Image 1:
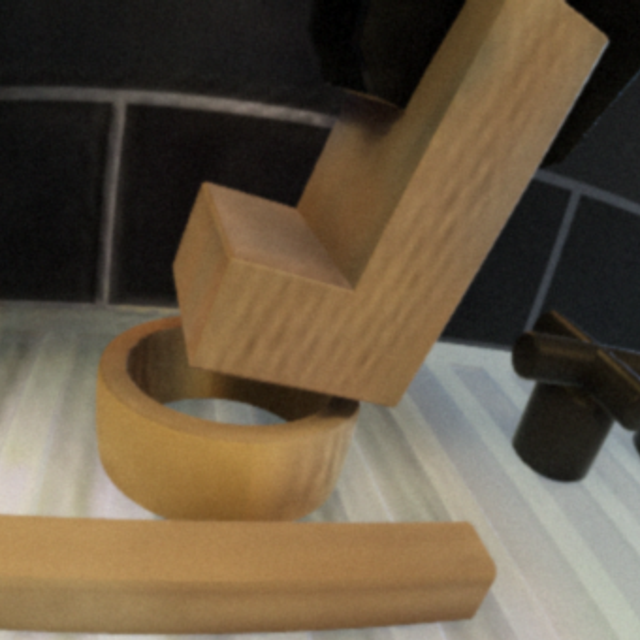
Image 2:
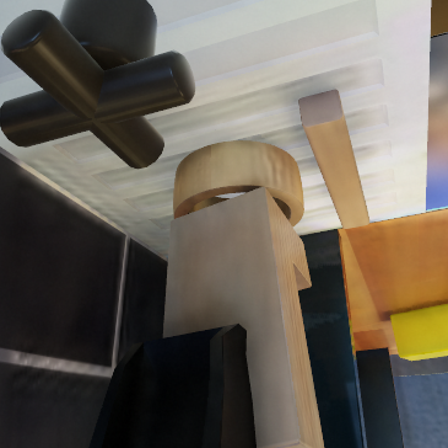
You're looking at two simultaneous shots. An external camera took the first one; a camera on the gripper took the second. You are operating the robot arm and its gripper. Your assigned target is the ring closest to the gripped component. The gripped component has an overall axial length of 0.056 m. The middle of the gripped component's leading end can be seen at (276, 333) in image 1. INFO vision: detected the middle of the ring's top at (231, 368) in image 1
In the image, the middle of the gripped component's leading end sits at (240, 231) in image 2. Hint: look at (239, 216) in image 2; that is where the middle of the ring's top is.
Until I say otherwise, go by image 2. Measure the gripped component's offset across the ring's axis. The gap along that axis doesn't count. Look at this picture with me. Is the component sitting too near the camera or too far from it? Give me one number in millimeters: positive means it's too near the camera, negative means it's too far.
+5.7 mm
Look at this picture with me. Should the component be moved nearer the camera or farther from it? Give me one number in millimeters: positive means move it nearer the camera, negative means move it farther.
-5.7 mm
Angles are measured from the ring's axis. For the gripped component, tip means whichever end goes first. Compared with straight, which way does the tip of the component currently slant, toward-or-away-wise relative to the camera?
Away from the camera
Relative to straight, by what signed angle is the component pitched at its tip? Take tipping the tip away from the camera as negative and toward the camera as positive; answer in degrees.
-12°
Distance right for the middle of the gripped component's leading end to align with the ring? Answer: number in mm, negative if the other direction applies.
0.0
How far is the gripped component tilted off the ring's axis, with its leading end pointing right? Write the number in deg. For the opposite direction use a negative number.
-1
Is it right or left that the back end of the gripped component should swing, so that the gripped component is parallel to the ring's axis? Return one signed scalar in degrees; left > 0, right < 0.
1
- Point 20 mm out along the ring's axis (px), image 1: (252, 240)
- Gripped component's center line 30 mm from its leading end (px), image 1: (366, 141)
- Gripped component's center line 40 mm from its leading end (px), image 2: (251, 381)
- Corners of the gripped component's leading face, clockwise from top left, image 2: (169, 219), (264, 184), (303, 241), (220, 269)
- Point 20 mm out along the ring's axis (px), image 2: (242, 282)
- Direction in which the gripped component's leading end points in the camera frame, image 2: [-0.09, -0.69, 0.72]
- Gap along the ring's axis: 7.2 mm
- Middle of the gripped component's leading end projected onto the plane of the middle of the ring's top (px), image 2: (239, 208)
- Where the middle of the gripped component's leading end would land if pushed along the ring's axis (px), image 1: (268, 376)
